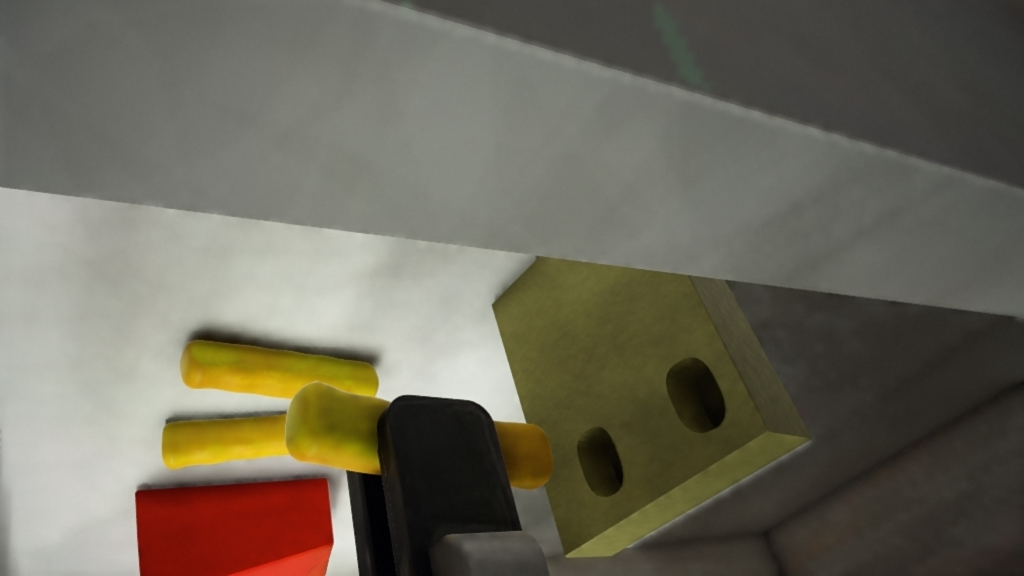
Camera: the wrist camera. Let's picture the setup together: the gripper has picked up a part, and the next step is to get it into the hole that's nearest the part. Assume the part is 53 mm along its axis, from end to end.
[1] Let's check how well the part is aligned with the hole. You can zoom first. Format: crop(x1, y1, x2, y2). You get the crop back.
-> crop(310, 126, 760, 576)
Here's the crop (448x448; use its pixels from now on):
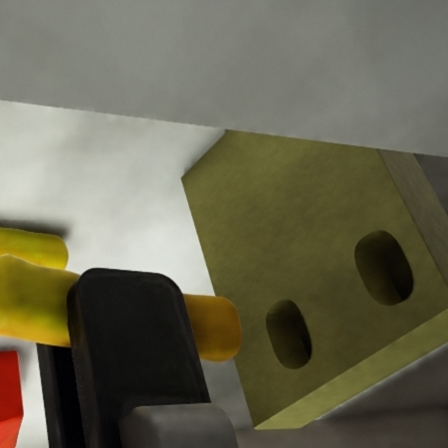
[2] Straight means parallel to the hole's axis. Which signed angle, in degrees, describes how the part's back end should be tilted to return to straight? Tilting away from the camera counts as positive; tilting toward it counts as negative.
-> -6°
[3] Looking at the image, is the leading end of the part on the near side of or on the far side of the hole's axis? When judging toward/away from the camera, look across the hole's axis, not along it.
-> near side
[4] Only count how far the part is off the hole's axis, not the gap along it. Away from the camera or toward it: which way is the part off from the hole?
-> toward
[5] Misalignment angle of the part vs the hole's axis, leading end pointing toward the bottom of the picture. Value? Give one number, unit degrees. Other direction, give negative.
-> 3
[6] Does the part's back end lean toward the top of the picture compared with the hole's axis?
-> yes
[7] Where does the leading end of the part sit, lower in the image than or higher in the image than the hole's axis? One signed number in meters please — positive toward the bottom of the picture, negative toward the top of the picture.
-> 0.0002
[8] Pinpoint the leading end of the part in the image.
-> [232, 329]
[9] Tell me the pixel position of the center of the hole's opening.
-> [288, 334]
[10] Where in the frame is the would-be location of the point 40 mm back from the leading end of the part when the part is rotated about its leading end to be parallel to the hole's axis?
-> [63, 315]
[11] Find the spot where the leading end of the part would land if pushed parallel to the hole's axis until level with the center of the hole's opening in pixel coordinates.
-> [296, 335]
